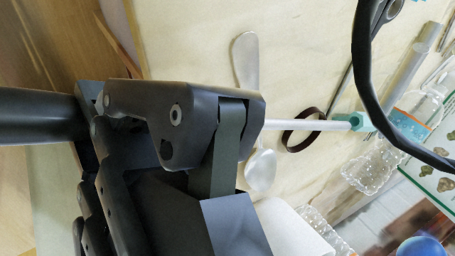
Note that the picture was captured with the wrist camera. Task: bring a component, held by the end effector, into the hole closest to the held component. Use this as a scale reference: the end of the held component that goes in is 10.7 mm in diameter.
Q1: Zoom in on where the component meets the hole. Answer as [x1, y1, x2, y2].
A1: [290, 90, 390, 190]
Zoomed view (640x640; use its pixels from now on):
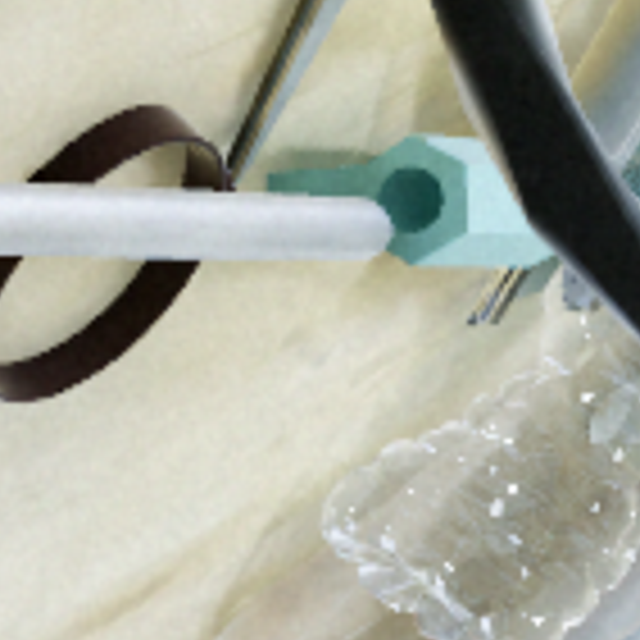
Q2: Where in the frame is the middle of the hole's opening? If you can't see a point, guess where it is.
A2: x=410, y=199
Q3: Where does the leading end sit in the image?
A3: x=368, y=229
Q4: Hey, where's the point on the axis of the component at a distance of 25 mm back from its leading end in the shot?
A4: x=291, y=227
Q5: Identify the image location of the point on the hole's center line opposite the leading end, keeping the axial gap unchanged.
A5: x=369, y=197
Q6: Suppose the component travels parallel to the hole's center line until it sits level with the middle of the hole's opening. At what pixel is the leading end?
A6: x=409, y=230
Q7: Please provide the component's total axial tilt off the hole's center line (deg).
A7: 0.9
